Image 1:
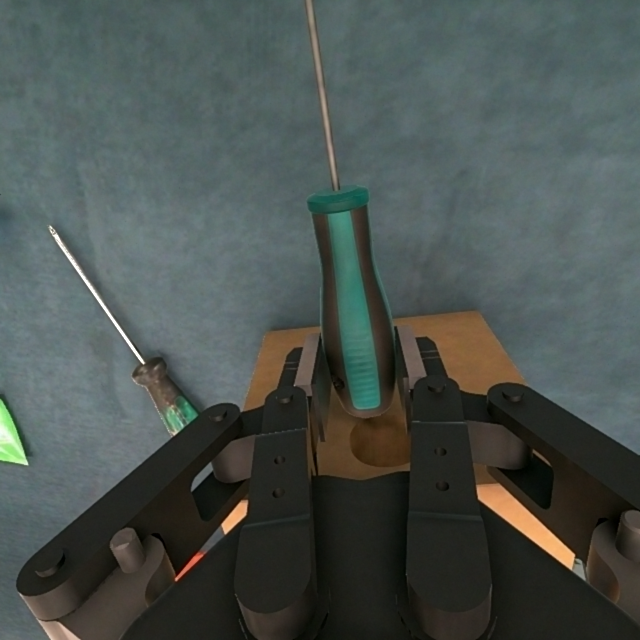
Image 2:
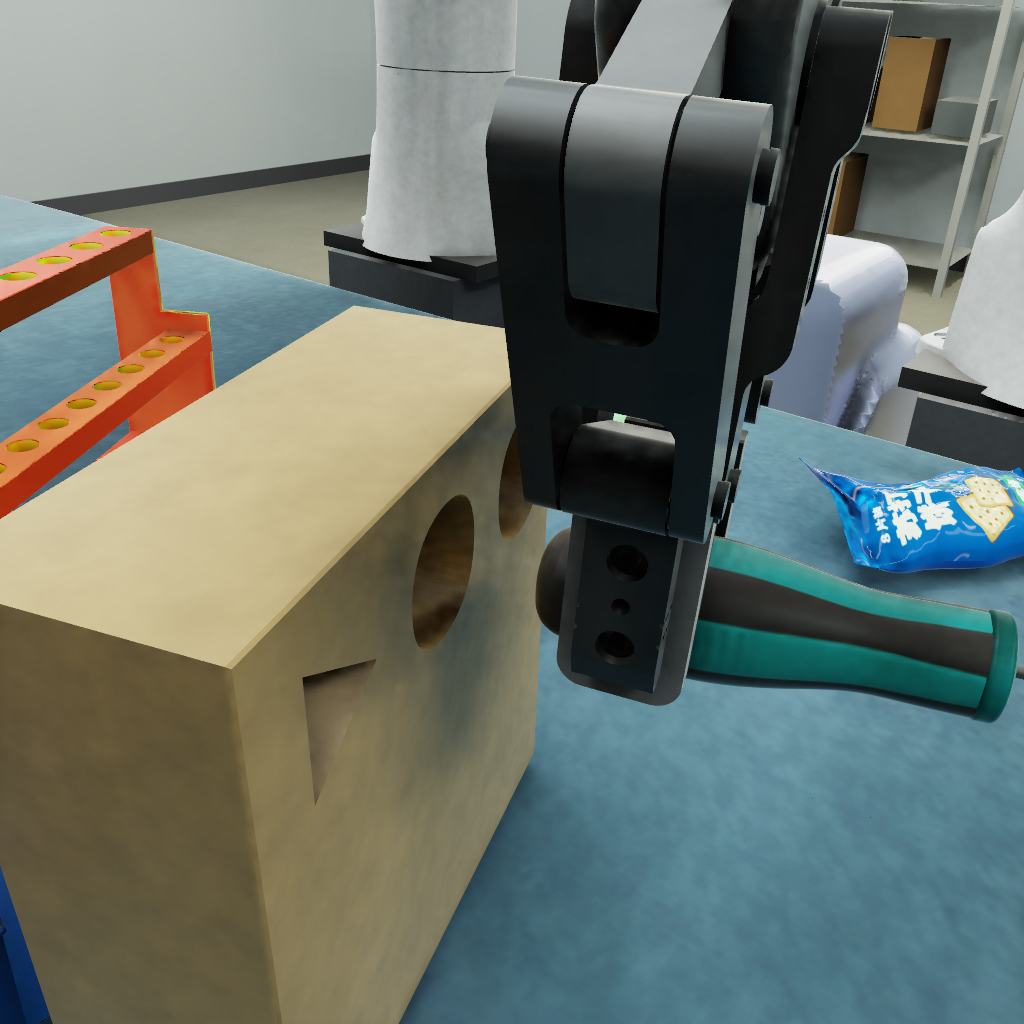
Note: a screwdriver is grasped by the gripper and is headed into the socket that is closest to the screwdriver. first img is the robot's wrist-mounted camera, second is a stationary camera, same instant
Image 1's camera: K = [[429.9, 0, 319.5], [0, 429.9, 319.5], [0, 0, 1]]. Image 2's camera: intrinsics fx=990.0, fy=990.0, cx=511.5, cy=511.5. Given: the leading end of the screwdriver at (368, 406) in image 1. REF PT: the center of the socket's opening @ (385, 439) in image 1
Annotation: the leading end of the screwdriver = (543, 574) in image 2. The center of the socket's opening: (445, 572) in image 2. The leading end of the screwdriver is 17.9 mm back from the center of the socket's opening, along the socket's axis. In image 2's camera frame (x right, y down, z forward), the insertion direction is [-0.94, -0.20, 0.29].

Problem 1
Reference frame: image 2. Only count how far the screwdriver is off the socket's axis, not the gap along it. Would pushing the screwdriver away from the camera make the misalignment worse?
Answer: Yes

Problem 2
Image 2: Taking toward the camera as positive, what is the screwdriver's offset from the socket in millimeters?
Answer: -4.2 mm

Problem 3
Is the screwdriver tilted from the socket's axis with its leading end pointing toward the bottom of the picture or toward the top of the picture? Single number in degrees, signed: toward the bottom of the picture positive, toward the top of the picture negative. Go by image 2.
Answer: 1

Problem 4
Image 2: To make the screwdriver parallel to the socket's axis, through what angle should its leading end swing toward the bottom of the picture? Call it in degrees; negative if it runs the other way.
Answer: -1

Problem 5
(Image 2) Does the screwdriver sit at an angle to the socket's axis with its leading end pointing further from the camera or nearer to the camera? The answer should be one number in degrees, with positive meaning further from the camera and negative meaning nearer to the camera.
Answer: -2

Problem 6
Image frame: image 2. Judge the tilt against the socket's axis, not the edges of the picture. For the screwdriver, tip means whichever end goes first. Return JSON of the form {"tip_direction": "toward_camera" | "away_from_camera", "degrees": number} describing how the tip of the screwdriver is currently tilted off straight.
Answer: {"tip_direction": "toward_camera", "degrees": 2}

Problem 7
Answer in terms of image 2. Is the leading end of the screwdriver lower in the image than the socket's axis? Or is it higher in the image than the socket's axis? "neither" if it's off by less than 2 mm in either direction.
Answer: Higher

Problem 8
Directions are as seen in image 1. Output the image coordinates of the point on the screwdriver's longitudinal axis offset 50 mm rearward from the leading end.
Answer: (350, 286)

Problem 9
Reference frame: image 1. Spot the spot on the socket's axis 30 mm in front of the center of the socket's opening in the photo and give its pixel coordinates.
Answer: (380, 377)

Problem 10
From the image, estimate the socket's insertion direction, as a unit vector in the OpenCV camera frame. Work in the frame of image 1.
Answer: [0.13, 0.88, 0.45]

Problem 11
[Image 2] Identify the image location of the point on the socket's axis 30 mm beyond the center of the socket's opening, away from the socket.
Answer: (596, 607)

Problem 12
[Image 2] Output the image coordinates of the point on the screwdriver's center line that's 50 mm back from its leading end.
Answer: (815, 630)

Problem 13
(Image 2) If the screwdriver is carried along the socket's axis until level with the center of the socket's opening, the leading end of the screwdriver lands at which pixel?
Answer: (456, 554)

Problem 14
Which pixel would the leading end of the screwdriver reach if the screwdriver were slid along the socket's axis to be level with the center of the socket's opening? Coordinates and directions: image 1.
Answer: (371, 441)
